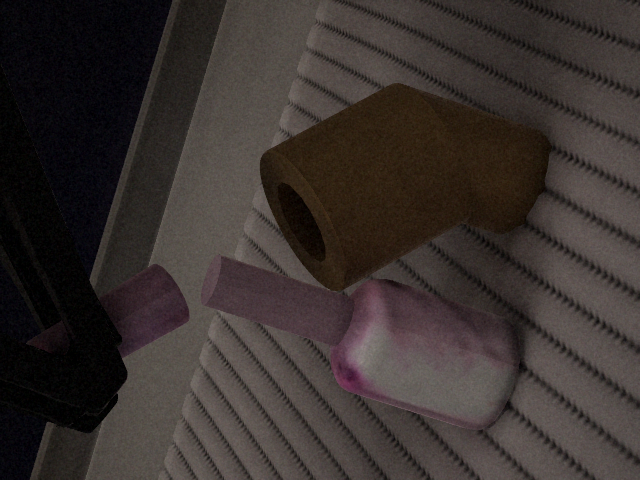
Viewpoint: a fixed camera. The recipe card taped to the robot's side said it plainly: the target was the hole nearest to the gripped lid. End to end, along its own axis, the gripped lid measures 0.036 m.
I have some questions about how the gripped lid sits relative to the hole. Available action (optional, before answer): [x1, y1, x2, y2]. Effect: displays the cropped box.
[50, 110, 380, 440]
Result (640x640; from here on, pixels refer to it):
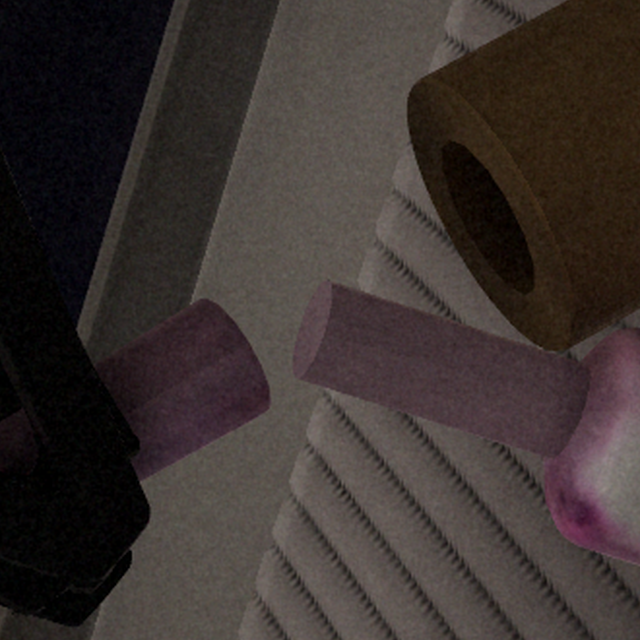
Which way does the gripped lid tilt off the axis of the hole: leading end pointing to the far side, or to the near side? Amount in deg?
Far side, 1°
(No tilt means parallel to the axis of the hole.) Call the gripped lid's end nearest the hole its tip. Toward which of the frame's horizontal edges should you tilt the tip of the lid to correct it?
Toward the bottom edge
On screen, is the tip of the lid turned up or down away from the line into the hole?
up
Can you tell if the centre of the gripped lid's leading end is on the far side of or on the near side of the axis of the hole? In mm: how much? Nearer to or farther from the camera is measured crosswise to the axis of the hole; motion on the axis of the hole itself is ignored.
Far side, 4.2 mm
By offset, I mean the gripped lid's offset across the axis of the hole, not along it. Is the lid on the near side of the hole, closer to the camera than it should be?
No
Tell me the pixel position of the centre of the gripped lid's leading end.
[238, 352]
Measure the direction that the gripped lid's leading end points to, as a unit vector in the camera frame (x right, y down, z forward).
[0.82, -0.48, 0.32]
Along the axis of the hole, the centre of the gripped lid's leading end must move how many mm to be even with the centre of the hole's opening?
33.7 mm
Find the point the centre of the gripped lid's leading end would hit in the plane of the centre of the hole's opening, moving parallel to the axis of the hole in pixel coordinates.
[478, 221]
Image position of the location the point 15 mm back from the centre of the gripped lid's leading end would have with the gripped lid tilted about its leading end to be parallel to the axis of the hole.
[129, 412]
